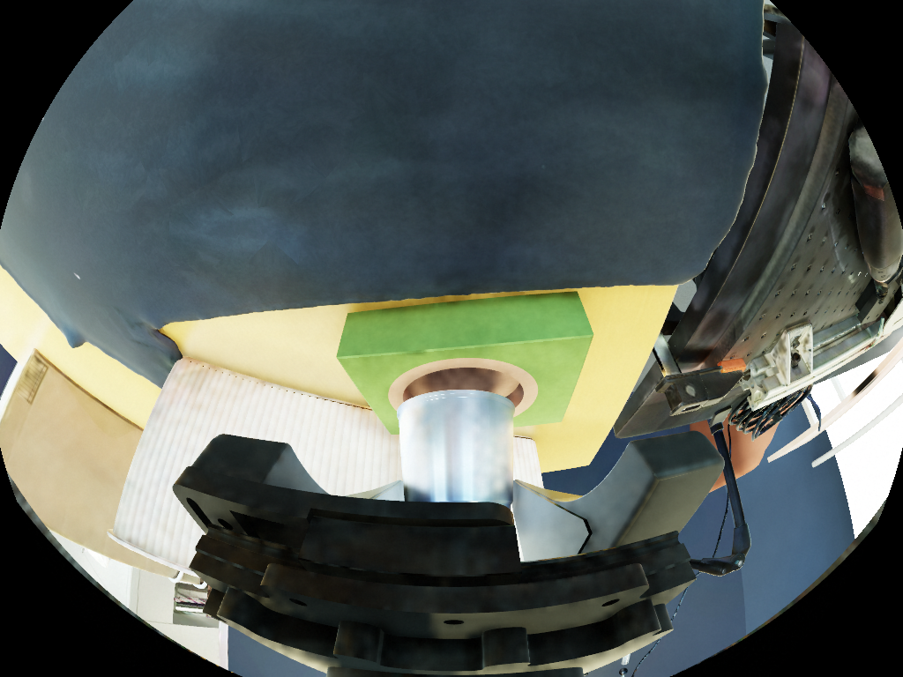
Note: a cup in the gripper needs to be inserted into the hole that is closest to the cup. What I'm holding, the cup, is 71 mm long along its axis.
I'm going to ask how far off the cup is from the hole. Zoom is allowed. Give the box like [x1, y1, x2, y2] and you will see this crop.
[280, 260, 540, 520]
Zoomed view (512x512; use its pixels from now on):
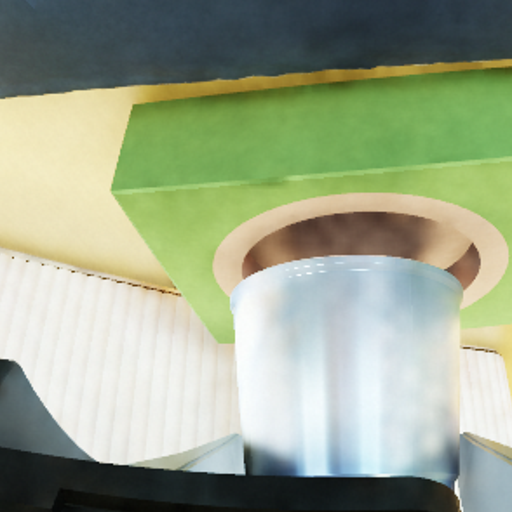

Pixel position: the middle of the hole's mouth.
(361, 275)

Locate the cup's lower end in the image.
(346, 301)

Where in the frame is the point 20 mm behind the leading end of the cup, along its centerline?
(348, 368)

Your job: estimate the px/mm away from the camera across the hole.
1.6

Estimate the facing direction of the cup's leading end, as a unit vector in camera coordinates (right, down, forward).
[-0.03, -0.82, 0.57]

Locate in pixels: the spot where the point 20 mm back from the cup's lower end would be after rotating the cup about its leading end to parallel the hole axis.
(347, 366)

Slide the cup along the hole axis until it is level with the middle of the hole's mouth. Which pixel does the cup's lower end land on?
(345, 270)

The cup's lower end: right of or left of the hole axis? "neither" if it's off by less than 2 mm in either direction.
left

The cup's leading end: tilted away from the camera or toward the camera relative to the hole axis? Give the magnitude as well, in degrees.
toward, 5°

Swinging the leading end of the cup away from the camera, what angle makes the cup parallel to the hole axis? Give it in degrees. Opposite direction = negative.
5

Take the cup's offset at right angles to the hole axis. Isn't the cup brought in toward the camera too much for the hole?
Yes

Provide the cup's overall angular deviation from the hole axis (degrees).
5°
